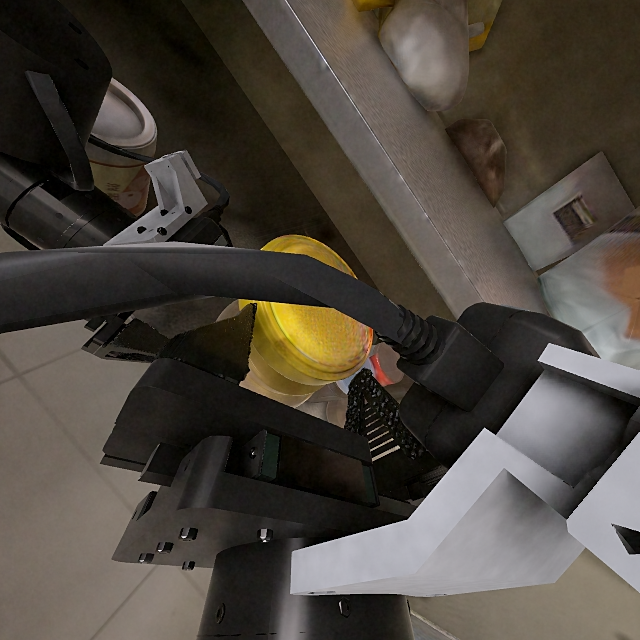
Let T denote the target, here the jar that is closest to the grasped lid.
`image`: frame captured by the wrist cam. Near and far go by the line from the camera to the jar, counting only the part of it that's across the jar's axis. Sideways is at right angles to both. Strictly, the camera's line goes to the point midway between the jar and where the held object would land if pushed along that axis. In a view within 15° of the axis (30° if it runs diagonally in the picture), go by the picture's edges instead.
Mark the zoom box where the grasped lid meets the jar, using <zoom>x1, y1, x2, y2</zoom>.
<zoom>190, 200, 410, 420</zoom>
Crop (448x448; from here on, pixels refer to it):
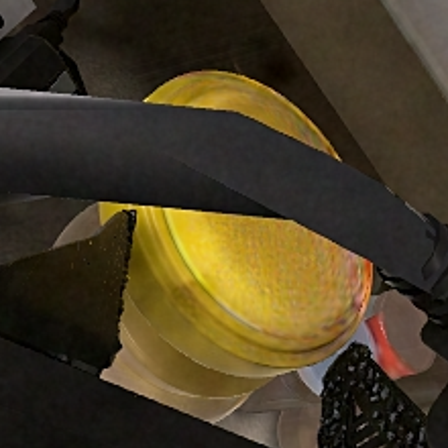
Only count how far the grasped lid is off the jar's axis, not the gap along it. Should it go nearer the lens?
No
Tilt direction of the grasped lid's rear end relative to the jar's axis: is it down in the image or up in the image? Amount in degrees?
3.4° down
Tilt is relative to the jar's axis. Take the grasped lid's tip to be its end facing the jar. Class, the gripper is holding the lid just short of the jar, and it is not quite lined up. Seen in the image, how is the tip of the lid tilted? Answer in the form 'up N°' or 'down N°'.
up 3.4°
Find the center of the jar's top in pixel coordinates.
(218, 271)
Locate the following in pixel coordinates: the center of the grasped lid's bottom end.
(243, 225)
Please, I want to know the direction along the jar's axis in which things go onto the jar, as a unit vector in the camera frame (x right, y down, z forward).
[-0.60, 0.36, 0.72]
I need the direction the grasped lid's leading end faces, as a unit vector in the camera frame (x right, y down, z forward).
[-0.63, 0.32, 0.70]
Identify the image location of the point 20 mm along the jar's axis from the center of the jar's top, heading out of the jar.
(242, 256)
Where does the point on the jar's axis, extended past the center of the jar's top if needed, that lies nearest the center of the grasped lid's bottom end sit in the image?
(263, 244)
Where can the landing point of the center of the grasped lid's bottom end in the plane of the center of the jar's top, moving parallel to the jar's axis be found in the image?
(200, 256)
